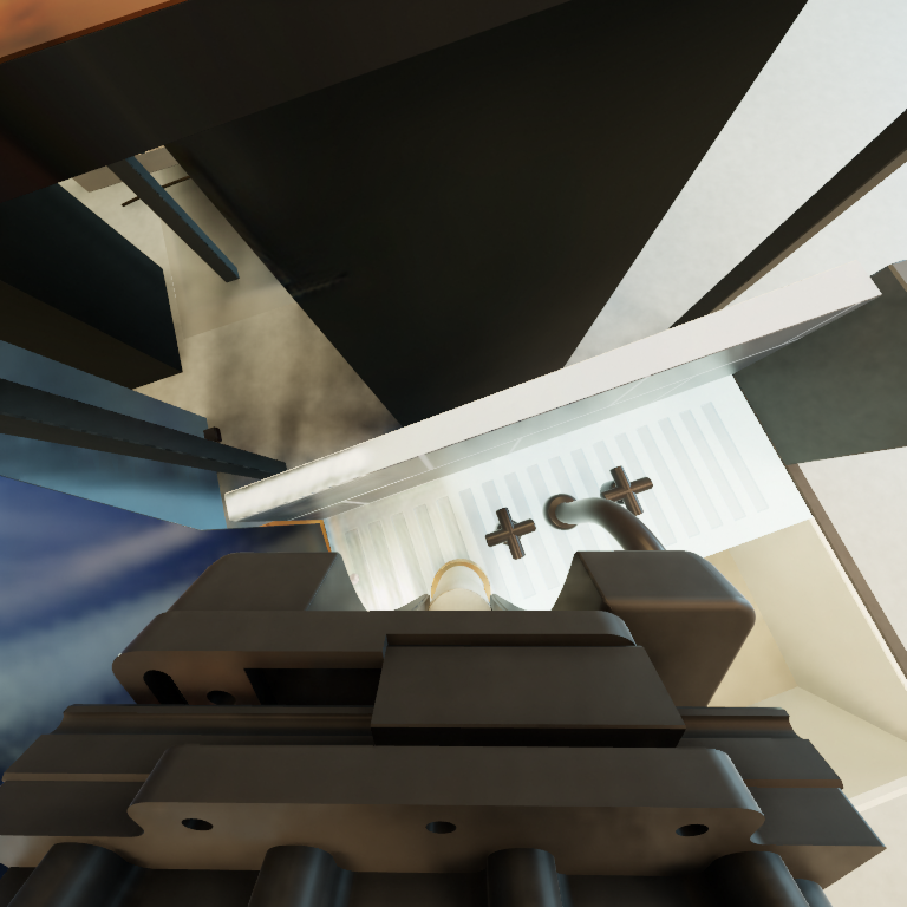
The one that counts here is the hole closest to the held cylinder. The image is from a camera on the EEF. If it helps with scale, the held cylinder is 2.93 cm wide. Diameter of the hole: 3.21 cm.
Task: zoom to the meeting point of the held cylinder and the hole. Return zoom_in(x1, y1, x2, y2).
zoom_in(380, 510, 500, 630)
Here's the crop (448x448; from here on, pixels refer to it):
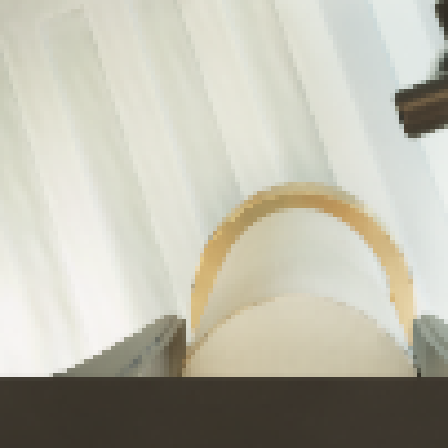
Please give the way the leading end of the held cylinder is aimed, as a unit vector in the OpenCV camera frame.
[0.02, 0.24, 0.97]
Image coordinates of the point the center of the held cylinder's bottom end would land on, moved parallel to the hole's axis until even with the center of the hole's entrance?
(300, 293)
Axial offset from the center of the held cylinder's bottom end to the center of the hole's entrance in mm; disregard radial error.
Can't tell exactly when looking along the axis: probably 0 to 21 mm. A look from the side would help.
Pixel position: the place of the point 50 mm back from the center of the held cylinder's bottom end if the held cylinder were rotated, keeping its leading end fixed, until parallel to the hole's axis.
(294, 377)
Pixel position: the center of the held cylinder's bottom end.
(299, 295)
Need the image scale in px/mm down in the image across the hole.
6.0
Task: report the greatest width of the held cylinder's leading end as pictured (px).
177 px
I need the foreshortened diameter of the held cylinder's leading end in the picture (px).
164 px
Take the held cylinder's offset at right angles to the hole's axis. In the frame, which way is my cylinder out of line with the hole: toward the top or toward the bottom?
top
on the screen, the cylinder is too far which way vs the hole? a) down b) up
b
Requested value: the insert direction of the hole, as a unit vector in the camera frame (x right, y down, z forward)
[0.04, 0.19, 0.98]
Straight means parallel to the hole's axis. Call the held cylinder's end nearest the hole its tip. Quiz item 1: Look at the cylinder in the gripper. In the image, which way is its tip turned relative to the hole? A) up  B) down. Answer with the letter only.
B
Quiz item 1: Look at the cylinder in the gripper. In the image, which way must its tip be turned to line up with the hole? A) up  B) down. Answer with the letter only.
A
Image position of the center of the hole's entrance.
(302, 310)
